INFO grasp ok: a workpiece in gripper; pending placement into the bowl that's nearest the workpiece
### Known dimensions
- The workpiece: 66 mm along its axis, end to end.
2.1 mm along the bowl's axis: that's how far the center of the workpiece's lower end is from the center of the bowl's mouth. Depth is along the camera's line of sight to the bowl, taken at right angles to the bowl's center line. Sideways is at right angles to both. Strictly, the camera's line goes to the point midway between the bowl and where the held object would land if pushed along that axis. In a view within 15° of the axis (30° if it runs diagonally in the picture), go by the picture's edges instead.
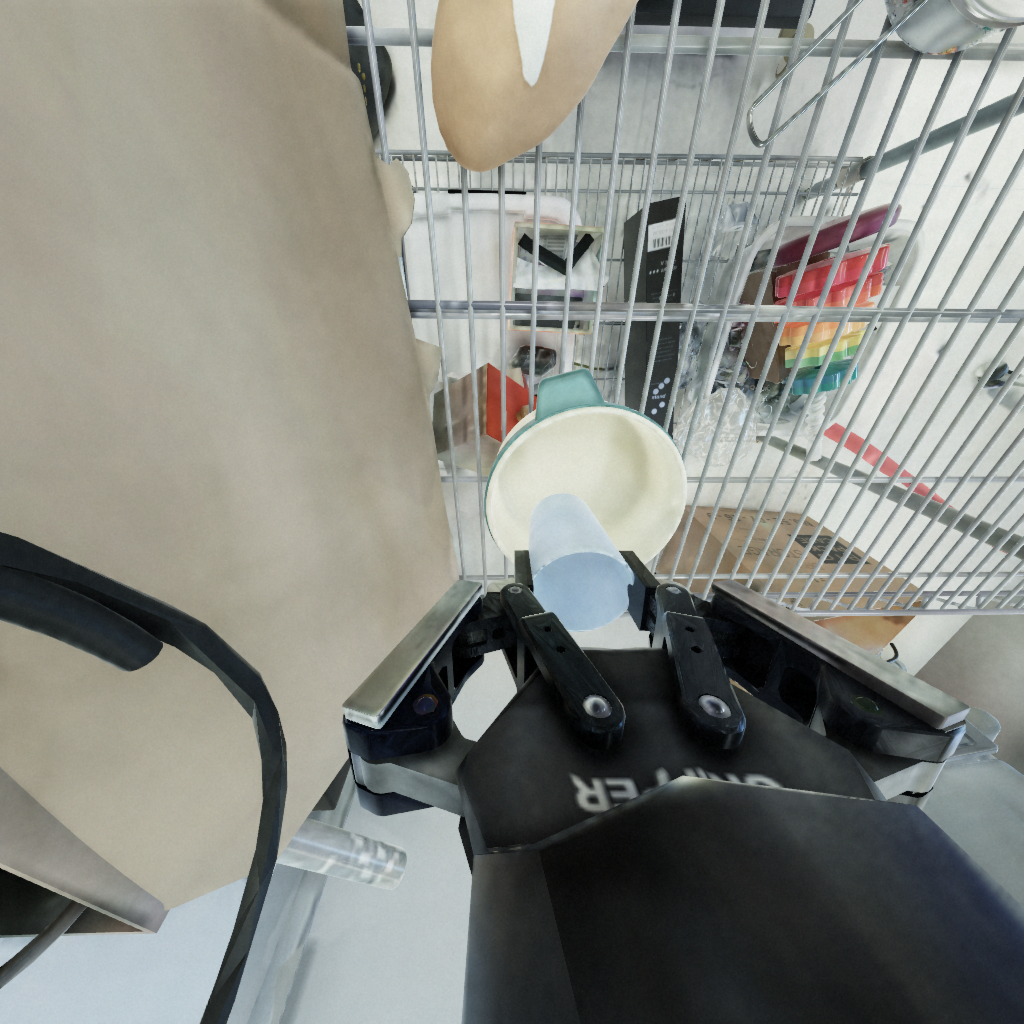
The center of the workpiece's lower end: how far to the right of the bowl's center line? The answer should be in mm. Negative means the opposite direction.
-17
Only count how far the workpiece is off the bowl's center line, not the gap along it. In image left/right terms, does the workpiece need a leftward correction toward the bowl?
No
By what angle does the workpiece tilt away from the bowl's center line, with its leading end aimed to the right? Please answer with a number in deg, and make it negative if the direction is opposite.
0
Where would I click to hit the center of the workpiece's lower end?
(560, 519)
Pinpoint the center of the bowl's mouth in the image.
(586, 510)
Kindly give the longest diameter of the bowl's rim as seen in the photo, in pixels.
196
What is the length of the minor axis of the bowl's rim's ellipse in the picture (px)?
165
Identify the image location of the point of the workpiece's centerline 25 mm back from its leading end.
(566, 542)
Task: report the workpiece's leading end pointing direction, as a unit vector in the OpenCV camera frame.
[-0.01, -0.49, 0.87]
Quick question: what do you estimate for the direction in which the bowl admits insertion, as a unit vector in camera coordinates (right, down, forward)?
[-0.02, -0.49, 0.87]
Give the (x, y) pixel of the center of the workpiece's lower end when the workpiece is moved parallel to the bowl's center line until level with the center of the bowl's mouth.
(559, 518)
